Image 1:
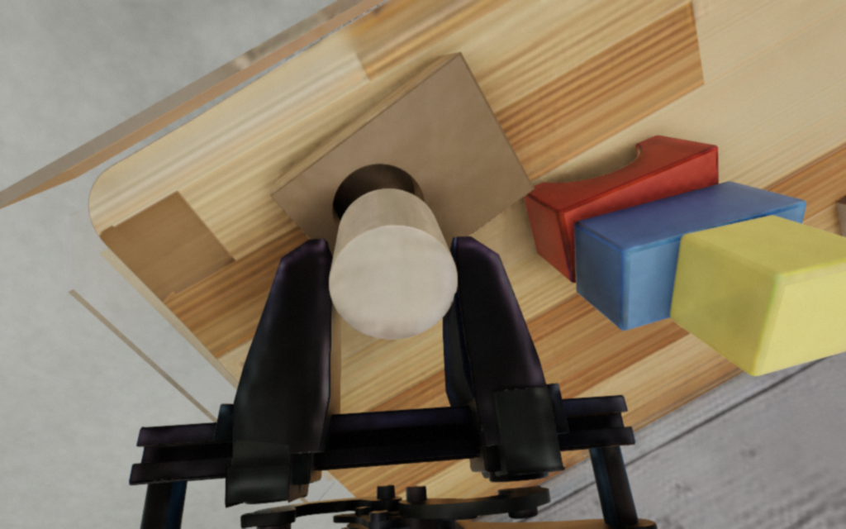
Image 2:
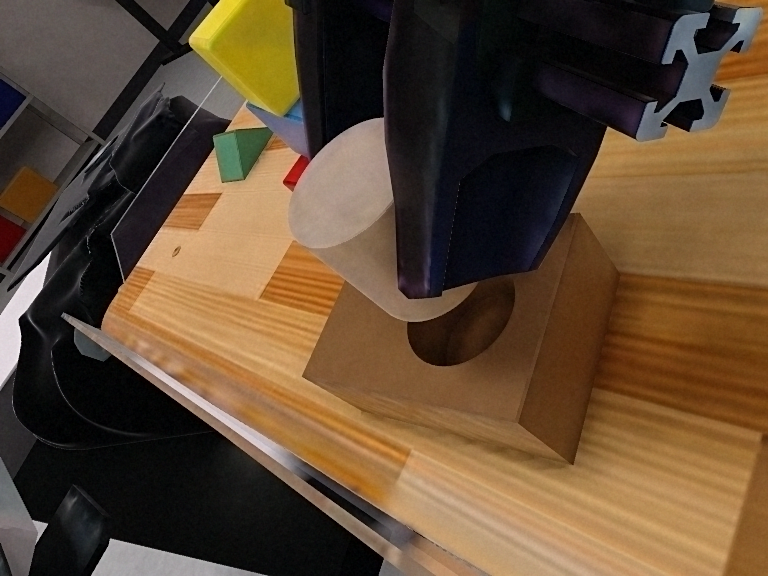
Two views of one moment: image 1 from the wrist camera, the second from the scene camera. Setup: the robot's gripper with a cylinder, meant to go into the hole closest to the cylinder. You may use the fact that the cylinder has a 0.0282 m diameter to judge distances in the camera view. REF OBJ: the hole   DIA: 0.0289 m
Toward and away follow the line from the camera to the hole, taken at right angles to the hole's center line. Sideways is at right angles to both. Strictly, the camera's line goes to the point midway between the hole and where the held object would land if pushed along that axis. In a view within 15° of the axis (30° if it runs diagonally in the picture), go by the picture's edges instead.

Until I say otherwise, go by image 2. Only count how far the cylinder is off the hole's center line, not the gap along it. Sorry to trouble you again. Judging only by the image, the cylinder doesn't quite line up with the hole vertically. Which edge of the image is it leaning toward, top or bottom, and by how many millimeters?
Top, 3 mm
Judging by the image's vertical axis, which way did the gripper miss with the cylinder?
Up
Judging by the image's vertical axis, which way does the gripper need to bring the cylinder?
Down
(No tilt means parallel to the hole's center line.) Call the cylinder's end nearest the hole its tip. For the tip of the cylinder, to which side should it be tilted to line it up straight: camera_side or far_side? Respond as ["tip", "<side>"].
["tip", "camera_side"]
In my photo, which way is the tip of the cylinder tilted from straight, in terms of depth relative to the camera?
Away from the camera
